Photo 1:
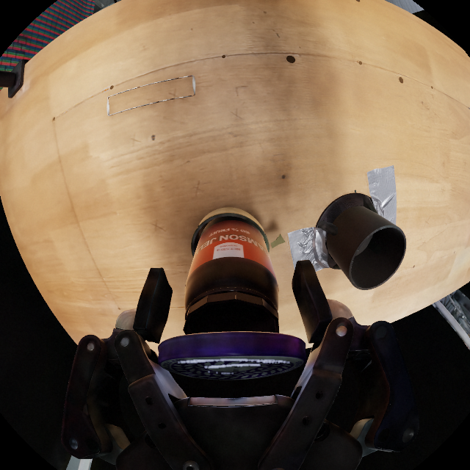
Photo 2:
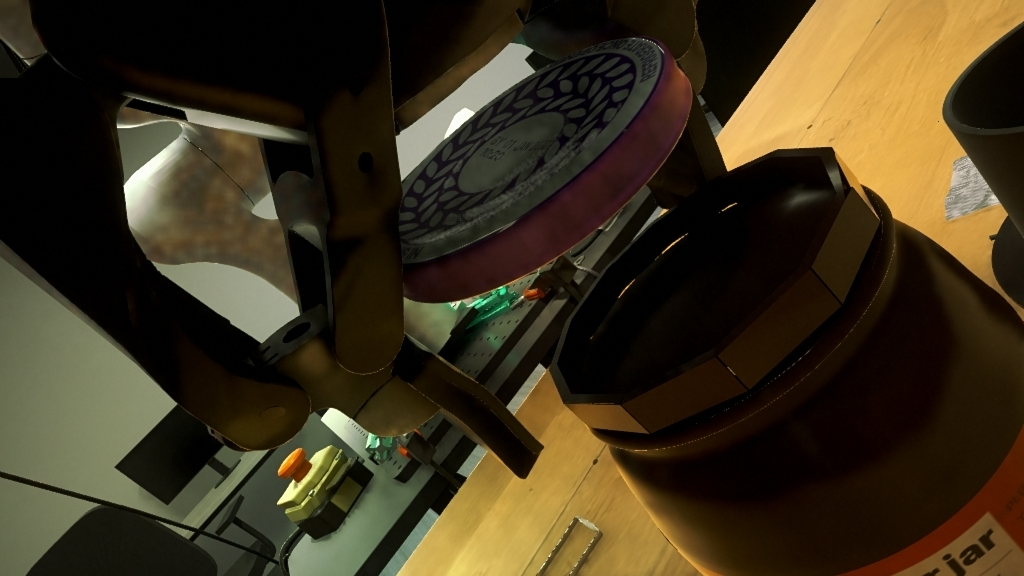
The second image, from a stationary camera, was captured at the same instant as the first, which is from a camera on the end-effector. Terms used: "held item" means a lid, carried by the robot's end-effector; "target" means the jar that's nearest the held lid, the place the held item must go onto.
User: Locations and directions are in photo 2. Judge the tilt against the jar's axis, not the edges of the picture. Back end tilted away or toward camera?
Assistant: toward
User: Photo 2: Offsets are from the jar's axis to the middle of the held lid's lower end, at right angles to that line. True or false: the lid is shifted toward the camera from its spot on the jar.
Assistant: False
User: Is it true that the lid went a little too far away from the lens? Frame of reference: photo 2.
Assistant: Yes
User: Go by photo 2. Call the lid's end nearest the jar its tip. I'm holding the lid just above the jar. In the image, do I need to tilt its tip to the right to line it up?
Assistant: Yes
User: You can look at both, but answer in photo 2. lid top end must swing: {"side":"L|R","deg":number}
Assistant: {"side":"L","deg":9}
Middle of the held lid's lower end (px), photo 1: (232, 355)
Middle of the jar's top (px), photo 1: (232, 334)
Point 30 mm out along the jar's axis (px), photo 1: (232, 376)
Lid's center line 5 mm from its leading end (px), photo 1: (232, 365)
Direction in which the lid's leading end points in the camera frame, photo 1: [-0.03, -0.67, 0.74]
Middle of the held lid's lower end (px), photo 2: (527, 176)
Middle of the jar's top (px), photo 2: (676, 268)
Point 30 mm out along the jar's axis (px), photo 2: (558, 142)
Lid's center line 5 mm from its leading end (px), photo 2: (513, 156)
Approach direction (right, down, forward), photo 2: [0.70, 0.68, 0.22]
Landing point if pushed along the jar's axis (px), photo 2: (621, 274)
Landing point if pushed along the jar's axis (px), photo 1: (232, 313)
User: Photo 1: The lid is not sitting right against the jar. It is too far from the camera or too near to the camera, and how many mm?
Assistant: Too near to the camera, by 19.0 mm.
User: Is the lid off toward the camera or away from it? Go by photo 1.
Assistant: toward
